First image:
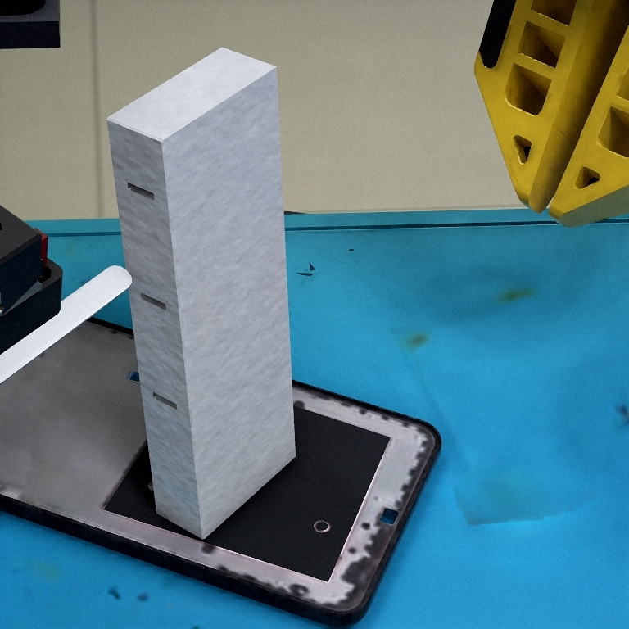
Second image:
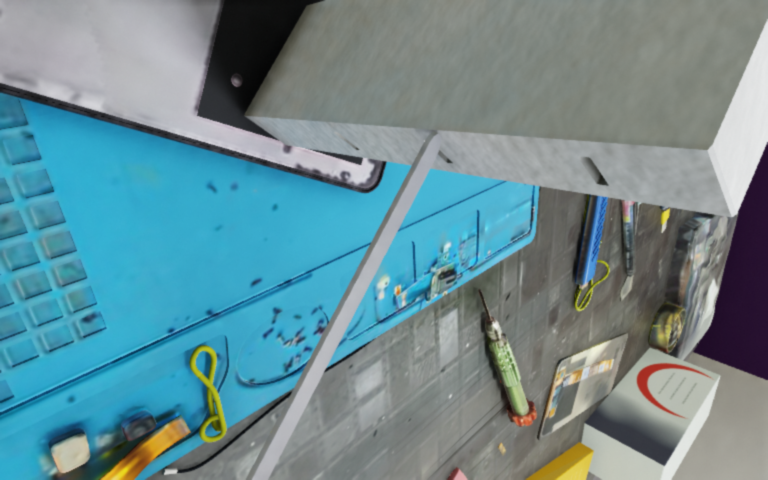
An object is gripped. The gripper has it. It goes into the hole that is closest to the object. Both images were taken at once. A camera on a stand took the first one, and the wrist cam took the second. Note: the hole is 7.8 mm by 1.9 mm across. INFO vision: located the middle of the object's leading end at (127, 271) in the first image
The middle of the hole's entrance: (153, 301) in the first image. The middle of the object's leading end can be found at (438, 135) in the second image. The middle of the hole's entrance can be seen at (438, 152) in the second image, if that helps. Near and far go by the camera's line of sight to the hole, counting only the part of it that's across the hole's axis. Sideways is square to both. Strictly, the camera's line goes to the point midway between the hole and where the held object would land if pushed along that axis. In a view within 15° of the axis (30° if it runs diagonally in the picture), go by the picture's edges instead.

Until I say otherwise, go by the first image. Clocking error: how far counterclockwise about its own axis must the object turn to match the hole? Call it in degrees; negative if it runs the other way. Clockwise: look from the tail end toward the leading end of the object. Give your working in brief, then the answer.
Across its leading end, its midline runs from (118, 262) to (135, 280)
Matched to the hole, that would run from (117, 267) to (136, 276)
So it's rolled about 31° clockwise
Final answer: 31
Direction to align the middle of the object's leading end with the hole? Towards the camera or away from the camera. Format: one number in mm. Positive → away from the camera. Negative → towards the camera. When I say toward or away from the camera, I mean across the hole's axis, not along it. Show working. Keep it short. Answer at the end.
The first image: leading end at (127, 271), hole at (153, 301)
The second image: leading end at (438, 135), hole at (438, 152)
Let g be the gap along the axis, d the offset away from the first image's camera, and s the offset downward in the first image
s ≈ -9.2 mm
In the first image it looks 0.8 mm out along the axis: 0.83 g + 0.55 d + 0.01 s = 0.8
In the second image it looks -1.4 mm across the axis (right is positive): -1.0 d + 0.06 s = -1.4
Solving: g = 0.5 mm, d = 0.8 mm
Final answer: -0.8
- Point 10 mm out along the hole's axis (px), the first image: (124, 323)
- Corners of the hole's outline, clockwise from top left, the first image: (140, 292), (165, 304), (166, 310), (141, 298)
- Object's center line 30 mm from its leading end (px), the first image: (34, 339)
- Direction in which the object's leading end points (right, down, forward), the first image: [0.61, -0.52, 0.61]
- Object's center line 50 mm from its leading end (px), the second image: (295, 406)
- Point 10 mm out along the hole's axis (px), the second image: (415, 198)
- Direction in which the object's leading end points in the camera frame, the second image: [0.46, -0.88, 0.10]
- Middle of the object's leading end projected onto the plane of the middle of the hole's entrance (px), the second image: (439, 132)
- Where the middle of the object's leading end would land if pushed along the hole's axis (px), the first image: (128, 270)
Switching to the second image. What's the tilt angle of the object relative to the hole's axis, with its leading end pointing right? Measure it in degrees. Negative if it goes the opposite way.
0
